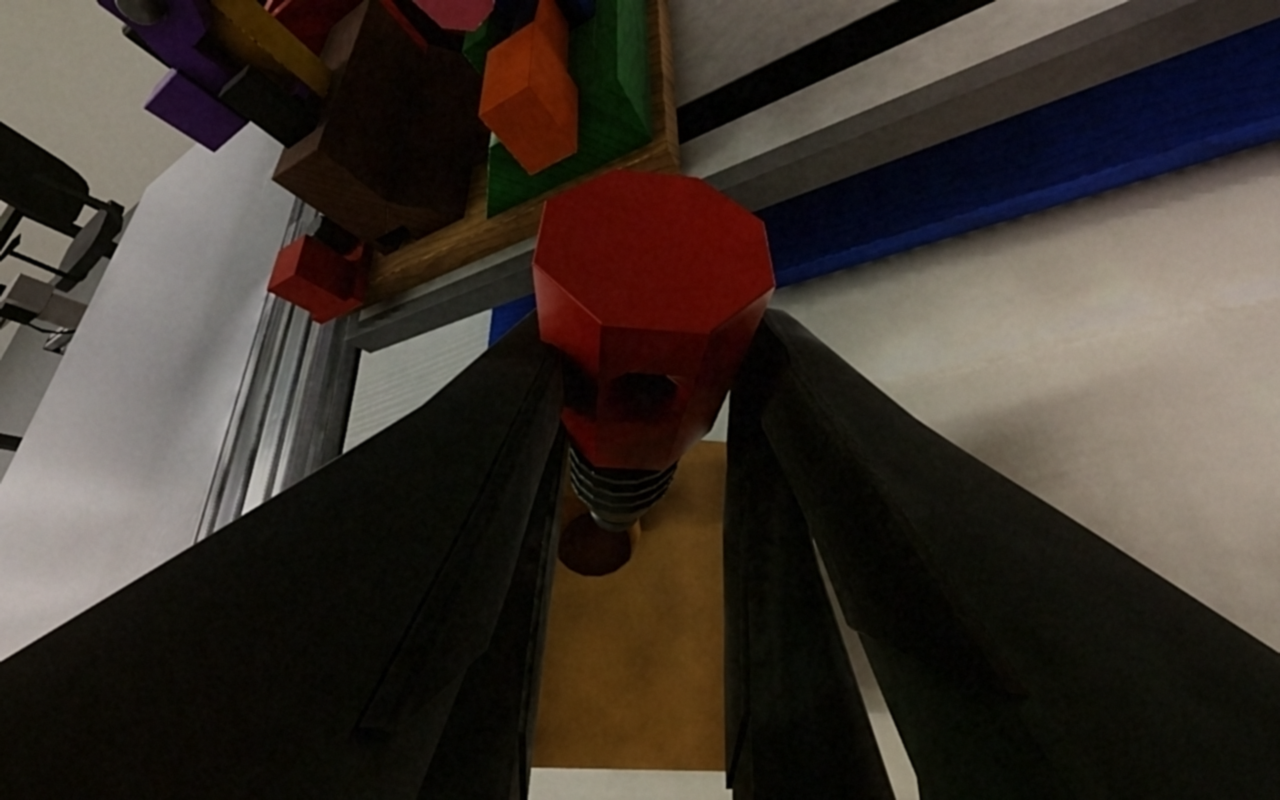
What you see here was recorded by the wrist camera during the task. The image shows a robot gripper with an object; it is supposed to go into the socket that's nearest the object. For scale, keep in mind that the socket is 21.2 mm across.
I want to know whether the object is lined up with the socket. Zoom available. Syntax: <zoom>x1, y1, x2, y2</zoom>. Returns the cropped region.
<zoom>470, 330, 830, 690</zoom>
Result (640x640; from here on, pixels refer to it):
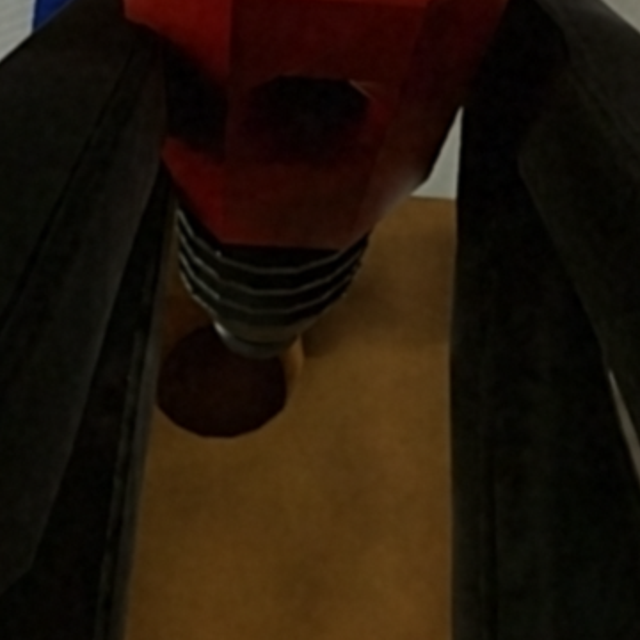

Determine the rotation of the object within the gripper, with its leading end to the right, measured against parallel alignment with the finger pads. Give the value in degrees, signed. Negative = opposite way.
-1

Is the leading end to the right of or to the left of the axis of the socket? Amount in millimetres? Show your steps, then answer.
Leading end at [258, 316], socket at [222, 352]
Gap along the axis ≈ 1.4 mm
Pushed straight in, it lands at [258, 318]
Its miss has a component of 34.5 px to the right
Scale that way ≈ 7.59 px/mm
Offset = 34.5 / 7.59 = 4.5 mm
Final answer: Right, 4.5 mm

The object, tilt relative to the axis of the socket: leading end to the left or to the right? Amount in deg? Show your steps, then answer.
Leading end at [258, 316]
50 mm back along its center line: [291, 102]
If it were straight, that would be at [282, 181]
The difference has a component of 8.5 px to the right
At about 12.21 px/mm, that's 8.5 / 12.21 = 0.7 mm
Its rear end leans asin(0.7 / 50) = 1° that way, so its leading end points to the left
Final answer: Left, 1°

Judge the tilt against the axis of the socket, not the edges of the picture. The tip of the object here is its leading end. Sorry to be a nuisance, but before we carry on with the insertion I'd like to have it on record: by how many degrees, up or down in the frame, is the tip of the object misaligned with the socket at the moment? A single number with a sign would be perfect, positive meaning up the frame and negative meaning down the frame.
-8°

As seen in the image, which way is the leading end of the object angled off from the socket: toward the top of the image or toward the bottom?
bottom

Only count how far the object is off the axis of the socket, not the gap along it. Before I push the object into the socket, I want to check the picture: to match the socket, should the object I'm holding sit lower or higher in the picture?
lower

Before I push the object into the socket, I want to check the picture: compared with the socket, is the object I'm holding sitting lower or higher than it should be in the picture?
higher

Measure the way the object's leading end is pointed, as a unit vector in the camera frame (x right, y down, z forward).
[-0.10, 0.54, 0.83]
